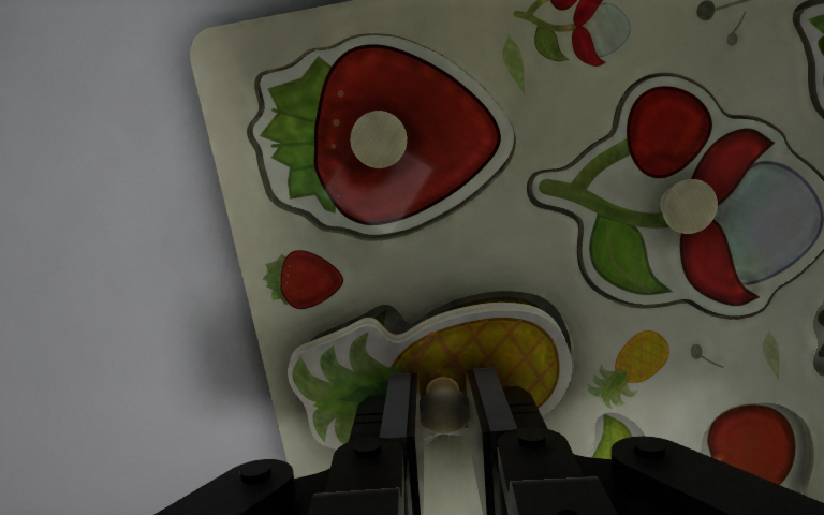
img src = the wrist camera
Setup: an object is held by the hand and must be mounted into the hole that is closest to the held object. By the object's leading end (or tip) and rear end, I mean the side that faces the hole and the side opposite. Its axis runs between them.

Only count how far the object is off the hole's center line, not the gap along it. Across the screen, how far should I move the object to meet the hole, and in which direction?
2.7 mm to the right
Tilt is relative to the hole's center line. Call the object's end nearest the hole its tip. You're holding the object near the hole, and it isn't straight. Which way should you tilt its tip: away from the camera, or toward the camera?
away
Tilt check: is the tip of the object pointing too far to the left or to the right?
right
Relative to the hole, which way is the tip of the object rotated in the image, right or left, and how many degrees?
Right, 2.7 degrees
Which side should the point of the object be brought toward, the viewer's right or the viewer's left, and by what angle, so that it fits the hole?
The viewer's left, 2.7°
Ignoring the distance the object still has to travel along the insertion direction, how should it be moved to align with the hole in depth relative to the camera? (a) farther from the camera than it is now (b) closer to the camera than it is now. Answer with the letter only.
a
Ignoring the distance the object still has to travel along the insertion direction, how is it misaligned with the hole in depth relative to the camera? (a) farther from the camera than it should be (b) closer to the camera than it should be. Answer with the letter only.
b
